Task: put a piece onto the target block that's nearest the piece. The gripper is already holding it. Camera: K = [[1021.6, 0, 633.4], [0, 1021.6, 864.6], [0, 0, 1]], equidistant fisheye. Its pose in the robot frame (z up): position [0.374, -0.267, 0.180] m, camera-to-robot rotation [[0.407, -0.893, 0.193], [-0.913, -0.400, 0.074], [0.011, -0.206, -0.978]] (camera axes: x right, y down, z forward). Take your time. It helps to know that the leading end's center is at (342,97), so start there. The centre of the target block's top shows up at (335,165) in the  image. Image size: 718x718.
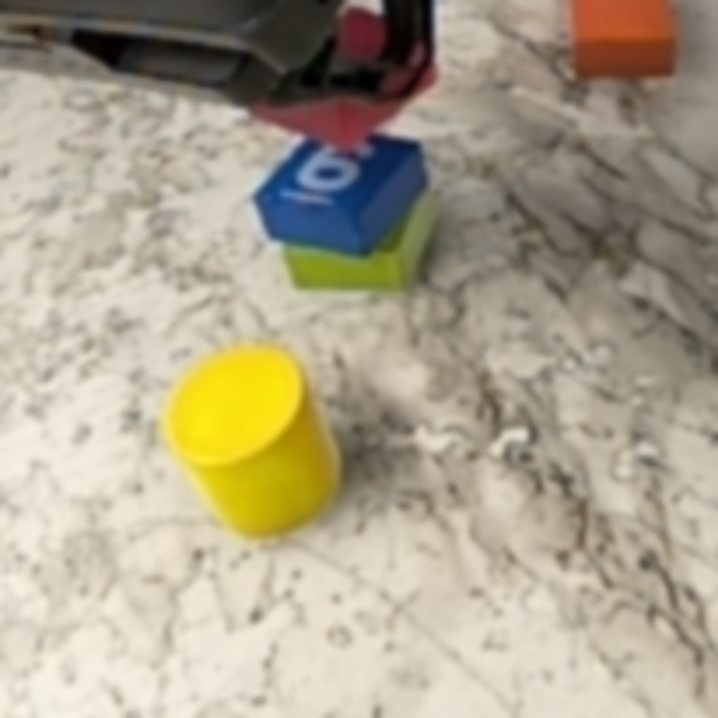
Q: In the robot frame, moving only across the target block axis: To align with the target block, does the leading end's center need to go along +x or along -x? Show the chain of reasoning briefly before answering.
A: Move right ≈ -5.4 mm, along [0.67, -0.74, 0.00]
Move farther from the camera ≈ 1.9 mm, along [0.74, 0.67, 0.00]
x: -5.4 × 0.67 + 1.9 × 0.74 = -2.2 mm
Final answer: -x

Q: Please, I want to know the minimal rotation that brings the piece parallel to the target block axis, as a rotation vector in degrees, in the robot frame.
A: [-5, 2, 0]

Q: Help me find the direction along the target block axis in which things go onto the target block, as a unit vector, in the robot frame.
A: [0.00, 0.00, -1.00]

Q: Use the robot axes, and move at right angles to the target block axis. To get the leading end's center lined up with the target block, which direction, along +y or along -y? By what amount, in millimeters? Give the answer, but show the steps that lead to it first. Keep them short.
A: Move right ≈ -5.4 mm, along [0.67, -0.74, 0.00]
Move farther from the camera ≈ 1.9 mm, along [0.74, 0.67, 0.00]
y: -5.4 × -0.74 + 1.9 × 0.67 = 5.3 mm
Final answer: +y, 5.3 mm

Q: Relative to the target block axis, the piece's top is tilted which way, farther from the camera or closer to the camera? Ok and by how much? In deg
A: closer, 5°

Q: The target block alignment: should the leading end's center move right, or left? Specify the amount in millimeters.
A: left, 5.4 mm

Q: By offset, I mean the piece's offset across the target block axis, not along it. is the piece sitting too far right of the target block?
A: yes

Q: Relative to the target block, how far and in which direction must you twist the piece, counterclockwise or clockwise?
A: Twist it 9° counterclockwise.

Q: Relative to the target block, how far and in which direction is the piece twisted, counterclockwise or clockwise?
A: It's twisted 9° clockwise.

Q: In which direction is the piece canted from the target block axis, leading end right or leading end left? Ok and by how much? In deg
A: left, 3°
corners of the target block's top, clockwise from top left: (318,121), (423,139), (354,216), (247,196)
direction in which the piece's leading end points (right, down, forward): [-0.08, 0.14, 0.99]
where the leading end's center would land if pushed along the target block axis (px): (359,163)
